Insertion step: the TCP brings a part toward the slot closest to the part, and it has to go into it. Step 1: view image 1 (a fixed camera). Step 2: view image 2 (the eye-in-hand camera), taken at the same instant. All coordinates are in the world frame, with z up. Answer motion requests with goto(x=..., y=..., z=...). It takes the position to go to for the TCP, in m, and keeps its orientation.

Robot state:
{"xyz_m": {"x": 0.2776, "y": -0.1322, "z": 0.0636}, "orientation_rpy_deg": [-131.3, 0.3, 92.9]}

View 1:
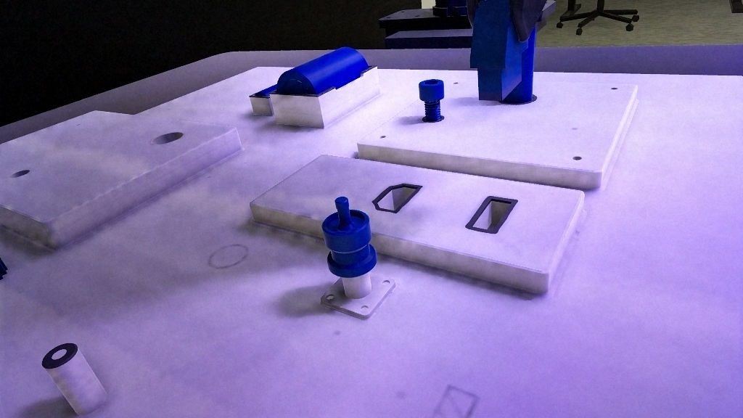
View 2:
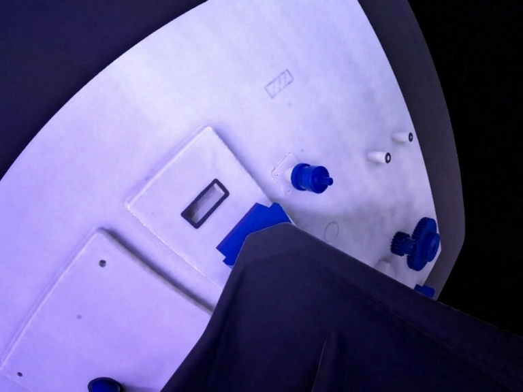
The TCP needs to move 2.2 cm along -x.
goto(x=0.2556, y=-0.1322, z=0.0636)
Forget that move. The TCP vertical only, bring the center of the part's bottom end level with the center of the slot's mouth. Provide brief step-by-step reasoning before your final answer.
Now at {"x": 0.2776, "y": -0.1322, "z": 0.0636}
Move by {"x": 0.0000, "y": 0.0000, "z": -0.0417}
x: 0.2776 + 0.0000 = 0.2776
y: -0.1322 + 0.0000 = -0.1322
z: 0.0636 - 0.0417 = 0.0219
Answer: goto(x=0.2776, y=-0.1322, z=0.0219)
